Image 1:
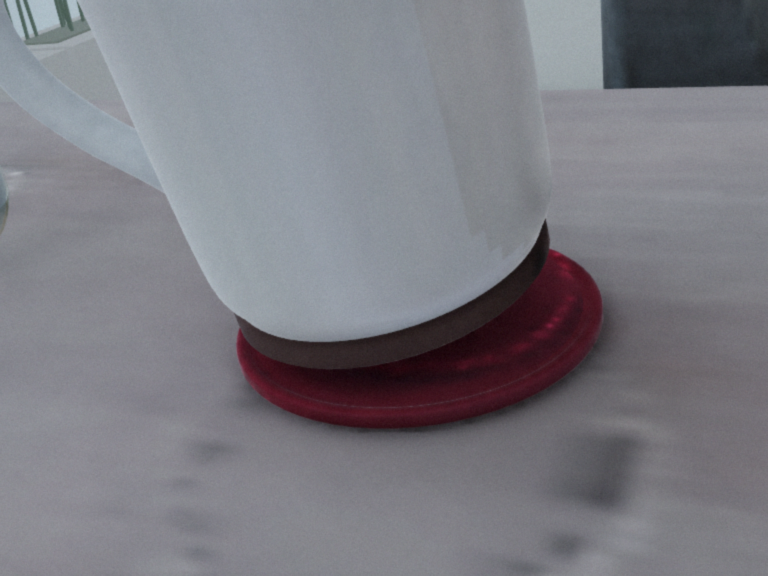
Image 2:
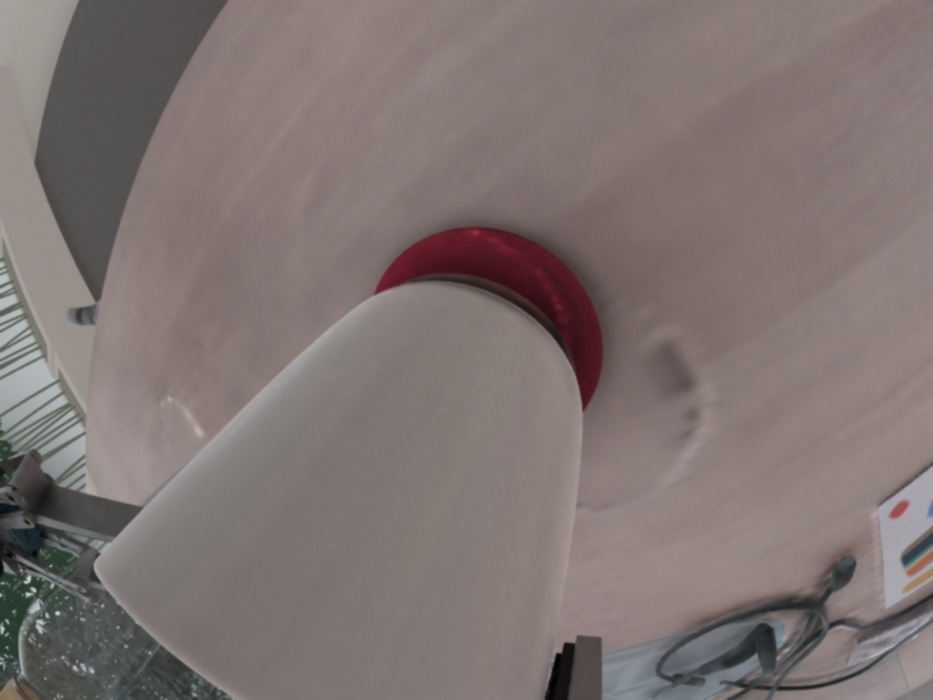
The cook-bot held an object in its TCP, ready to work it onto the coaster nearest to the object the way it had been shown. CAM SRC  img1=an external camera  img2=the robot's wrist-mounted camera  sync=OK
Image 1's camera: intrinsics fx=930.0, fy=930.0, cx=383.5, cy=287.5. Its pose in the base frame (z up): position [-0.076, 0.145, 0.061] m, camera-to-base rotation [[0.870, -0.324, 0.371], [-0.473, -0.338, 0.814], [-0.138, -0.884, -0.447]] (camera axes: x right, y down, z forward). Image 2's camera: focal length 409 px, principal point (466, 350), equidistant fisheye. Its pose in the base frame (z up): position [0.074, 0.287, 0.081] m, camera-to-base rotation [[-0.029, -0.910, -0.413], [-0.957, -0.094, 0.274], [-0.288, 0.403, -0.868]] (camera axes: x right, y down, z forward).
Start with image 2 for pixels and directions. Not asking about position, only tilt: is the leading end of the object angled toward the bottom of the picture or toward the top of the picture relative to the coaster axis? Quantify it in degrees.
9° up
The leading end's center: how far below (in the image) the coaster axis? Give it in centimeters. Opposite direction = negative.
0.4
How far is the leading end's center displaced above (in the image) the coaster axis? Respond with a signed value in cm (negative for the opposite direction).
-0.4
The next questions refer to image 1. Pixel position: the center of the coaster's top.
(416, 308)
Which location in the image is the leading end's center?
(391, 272)
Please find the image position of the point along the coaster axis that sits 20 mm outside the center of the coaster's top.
(405, 232)
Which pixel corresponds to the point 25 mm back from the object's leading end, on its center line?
(361, 178)
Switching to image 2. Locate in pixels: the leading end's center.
(463, 376)
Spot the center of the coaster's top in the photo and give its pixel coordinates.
(477, 352)
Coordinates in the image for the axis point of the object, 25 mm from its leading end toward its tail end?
(438, 426)
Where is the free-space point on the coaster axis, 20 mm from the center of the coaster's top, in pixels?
(460, 379)
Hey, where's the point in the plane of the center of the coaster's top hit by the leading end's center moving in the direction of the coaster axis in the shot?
(472, 362)
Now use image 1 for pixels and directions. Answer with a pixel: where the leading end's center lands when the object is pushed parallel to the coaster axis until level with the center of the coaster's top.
(397, 311)
